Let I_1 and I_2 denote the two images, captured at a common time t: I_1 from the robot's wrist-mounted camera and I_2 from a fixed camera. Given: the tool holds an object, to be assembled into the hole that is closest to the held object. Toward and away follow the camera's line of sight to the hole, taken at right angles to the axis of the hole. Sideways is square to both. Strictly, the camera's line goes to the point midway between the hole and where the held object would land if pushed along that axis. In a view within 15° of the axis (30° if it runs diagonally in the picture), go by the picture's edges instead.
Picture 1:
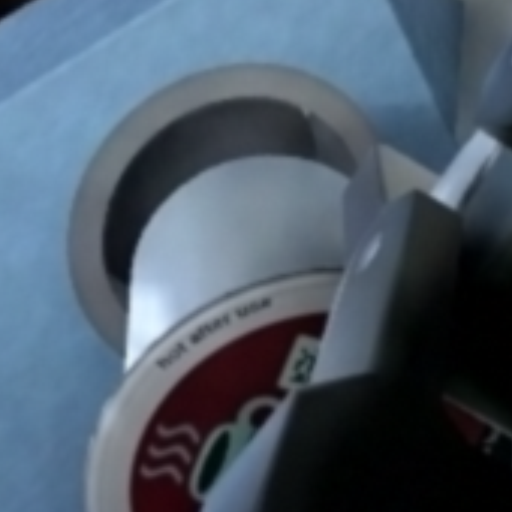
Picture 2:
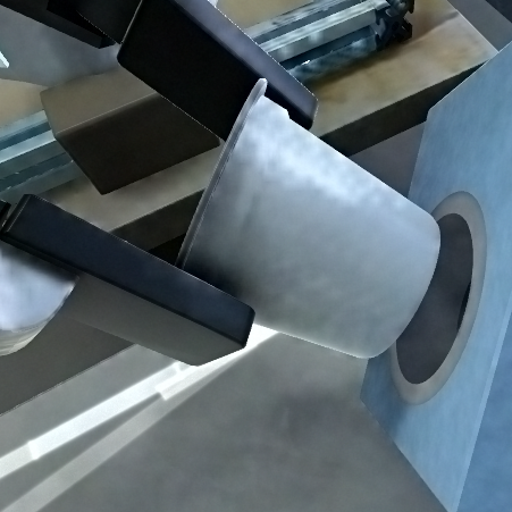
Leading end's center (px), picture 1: (262, 270)
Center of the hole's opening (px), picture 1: (238, 229)
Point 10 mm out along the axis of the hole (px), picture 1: (263, 259)
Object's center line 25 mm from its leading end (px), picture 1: (293, 374)
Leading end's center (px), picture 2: (396, 288)
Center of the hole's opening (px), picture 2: (428, 299)
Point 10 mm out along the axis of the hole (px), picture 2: (387, 289)
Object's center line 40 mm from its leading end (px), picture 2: (232, 208)
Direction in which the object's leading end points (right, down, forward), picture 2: [0.87, 0.38, 0.30]
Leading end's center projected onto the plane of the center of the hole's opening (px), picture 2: (424, 295)
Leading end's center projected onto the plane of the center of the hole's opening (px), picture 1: (245, 248)
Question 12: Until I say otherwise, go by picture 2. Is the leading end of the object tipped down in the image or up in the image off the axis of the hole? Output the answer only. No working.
Down
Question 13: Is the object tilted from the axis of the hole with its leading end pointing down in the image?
Yes
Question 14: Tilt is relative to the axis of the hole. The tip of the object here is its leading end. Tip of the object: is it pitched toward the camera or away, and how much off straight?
Away, 3°
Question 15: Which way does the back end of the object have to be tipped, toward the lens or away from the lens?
Away from the lens
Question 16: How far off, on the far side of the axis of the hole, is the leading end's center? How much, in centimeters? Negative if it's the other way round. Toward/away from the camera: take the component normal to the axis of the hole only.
+0.32
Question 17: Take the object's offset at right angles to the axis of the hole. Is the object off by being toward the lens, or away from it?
Away from the lens, 3.2 mm.
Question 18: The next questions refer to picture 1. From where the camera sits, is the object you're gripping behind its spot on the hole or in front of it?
Behind
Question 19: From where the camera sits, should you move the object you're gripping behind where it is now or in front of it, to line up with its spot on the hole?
In front
